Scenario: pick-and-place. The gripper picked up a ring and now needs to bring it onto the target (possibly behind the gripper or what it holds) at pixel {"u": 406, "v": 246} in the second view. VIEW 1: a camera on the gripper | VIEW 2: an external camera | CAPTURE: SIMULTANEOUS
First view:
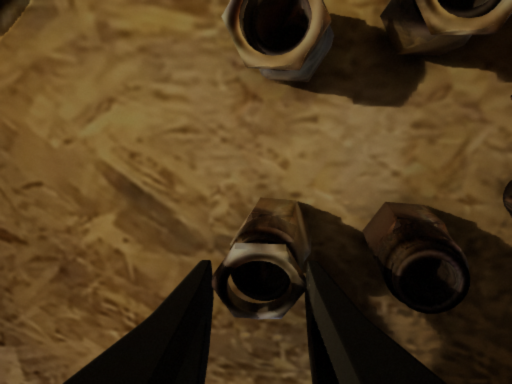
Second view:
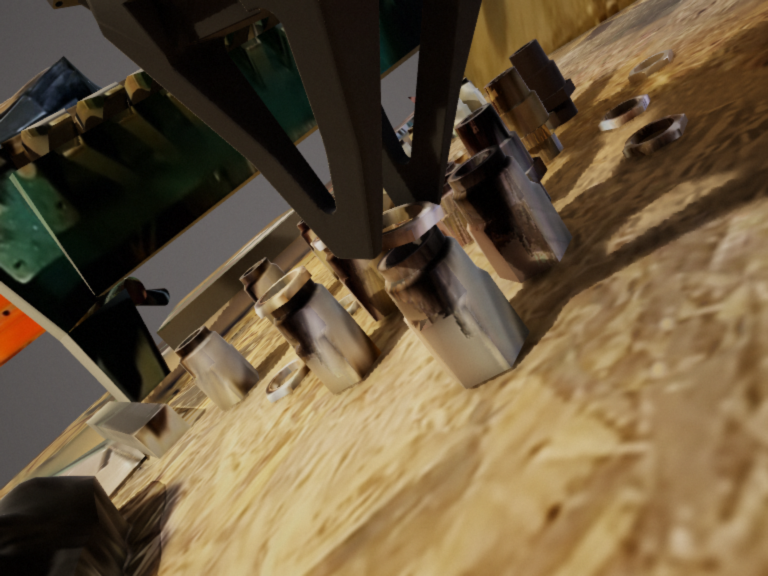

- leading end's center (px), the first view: [259, 278]
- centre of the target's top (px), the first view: [262, 270]
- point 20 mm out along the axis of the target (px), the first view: [252, 302]
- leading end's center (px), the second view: [395, 232]
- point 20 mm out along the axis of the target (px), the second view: [364, 190]
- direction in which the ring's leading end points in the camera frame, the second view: [0.37, 0.86, 0.36]
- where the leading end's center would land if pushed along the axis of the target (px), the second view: [406, 247]
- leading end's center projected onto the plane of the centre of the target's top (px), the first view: [261, 271]

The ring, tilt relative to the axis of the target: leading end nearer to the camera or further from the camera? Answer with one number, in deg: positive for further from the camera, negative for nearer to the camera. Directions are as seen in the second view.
3.4

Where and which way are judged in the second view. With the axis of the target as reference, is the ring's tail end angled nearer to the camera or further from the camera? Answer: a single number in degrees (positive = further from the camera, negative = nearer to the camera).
-3.4

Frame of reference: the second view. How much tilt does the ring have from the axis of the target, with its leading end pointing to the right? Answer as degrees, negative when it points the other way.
-14.2

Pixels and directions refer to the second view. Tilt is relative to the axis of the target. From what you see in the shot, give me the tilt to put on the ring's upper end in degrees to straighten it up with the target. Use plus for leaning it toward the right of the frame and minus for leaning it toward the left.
-14.2°

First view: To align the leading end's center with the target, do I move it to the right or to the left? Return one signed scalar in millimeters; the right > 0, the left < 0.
0.2
